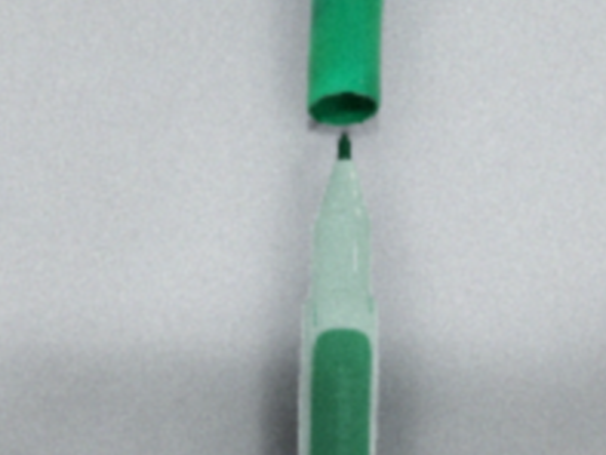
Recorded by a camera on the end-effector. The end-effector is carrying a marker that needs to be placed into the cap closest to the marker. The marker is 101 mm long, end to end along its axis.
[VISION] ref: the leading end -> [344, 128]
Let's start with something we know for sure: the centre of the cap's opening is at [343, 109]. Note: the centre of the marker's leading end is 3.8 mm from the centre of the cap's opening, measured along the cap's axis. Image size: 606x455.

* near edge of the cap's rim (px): [343, 93]
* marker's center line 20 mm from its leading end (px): [341, 269]
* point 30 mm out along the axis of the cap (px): [341, 318]
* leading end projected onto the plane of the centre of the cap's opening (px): [345, 102]
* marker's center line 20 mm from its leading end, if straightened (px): [343, 269]
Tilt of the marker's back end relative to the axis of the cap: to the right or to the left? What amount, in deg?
left, 1°
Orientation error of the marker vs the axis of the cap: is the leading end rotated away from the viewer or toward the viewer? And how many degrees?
away, 1°
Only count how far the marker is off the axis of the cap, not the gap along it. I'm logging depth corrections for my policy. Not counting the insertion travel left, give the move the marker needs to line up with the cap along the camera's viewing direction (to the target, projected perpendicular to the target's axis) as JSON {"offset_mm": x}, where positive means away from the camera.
{"offset_mm": 2}
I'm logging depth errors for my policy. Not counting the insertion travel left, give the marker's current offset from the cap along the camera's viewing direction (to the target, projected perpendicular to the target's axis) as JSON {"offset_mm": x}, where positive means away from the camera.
{"offset_mm": -2}
